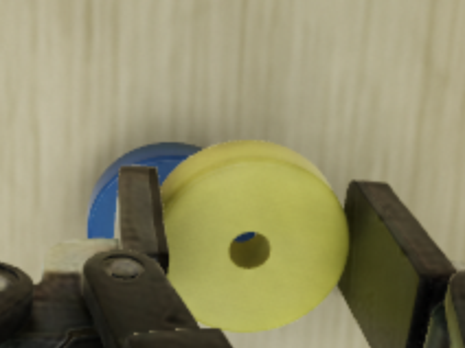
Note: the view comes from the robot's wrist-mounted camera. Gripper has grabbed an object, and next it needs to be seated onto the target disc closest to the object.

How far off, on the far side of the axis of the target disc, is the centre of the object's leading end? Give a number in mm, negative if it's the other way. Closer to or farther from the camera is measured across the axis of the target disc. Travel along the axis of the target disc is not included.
-9
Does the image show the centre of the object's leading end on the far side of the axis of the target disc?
No
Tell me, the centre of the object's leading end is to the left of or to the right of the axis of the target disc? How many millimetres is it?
15 mm right
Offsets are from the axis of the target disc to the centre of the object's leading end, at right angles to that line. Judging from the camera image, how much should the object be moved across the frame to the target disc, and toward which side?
15 mm toward the left
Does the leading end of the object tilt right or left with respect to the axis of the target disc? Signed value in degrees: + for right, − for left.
0
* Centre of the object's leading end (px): (241, 224)
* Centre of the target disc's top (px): (171, 234)
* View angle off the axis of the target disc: 27 degrees
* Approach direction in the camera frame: [0.03, -0.32, 0.95]
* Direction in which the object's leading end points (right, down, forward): [0.01, -0.34, 0.94]
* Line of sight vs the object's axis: 29 degrees
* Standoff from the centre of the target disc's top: 20 mm
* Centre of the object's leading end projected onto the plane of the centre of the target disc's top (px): (227, 183)
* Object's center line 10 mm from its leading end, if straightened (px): (249, 249)
